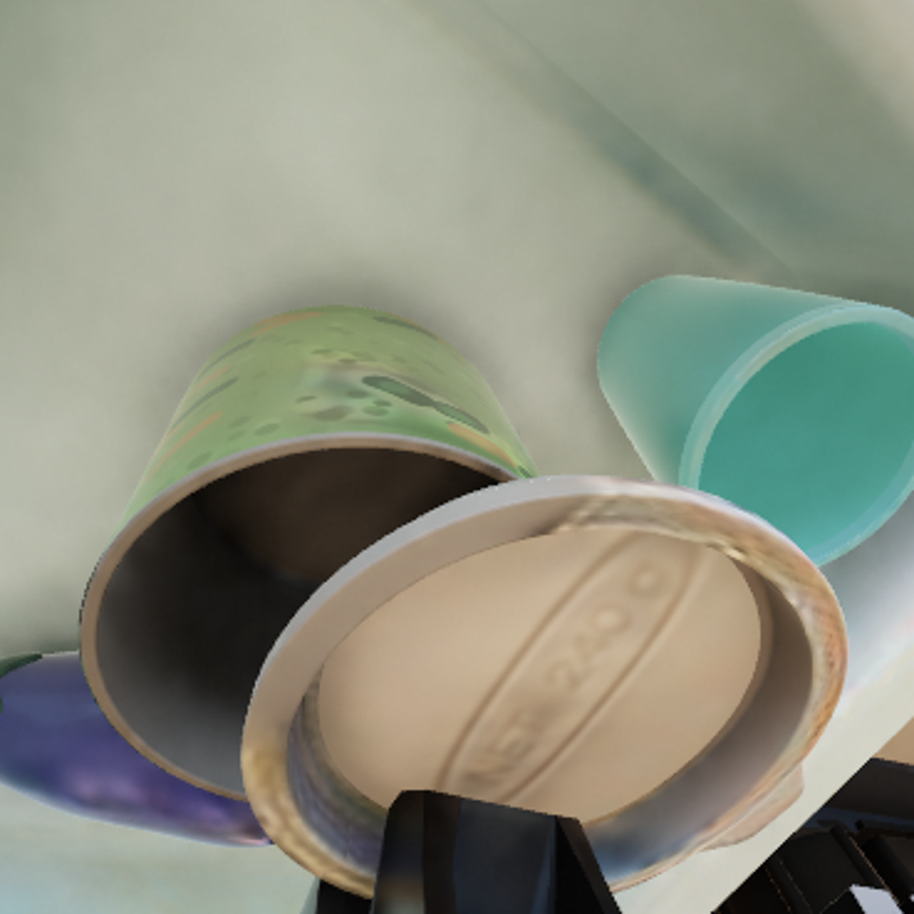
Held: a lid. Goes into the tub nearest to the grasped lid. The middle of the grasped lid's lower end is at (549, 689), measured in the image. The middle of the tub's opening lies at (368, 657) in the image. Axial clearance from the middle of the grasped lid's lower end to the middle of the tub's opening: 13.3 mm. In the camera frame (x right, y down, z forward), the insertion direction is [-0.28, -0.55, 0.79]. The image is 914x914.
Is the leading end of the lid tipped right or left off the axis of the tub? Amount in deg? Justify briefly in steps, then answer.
Leading end at (549, 689)
10 mm back along its center line: (566, 758)
If it were straight, that would be at (575, 756)
The difference has a component of 8.8 px left
At about 9.29 px/mm, that's 8.8 / 9.29 = 0.9 mm
Its tail end leans asin(0.9 / 10) = 5° that way, so its leading end points right
Answer: 5 degrees right
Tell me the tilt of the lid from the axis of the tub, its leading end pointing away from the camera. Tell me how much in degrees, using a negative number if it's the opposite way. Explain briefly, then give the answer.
Leading end at (549, 689)
10 mm back along its center line: (566, 758)
If it were straight, that would be at (575, 756)
The difference has a component of 0.1 px away from the camera
At about 5.87 px/mm, that's 0.1 / 5.87 = 0.0 mm
Its tail end leans asin(0.0 / 10) = 0° that way
Answer: 0
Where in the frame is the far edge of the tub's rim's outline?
(414, 792)
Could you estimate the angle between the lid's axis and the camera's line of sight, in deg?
48
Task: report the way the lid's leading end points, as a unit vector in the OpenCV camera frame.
[-0.19, -0.56, 0.80]
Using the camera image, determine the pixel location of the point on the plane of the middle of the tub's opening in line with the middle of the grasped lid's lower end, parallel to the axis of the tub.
(522, 620)
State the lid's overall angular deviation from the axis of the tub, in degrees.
5
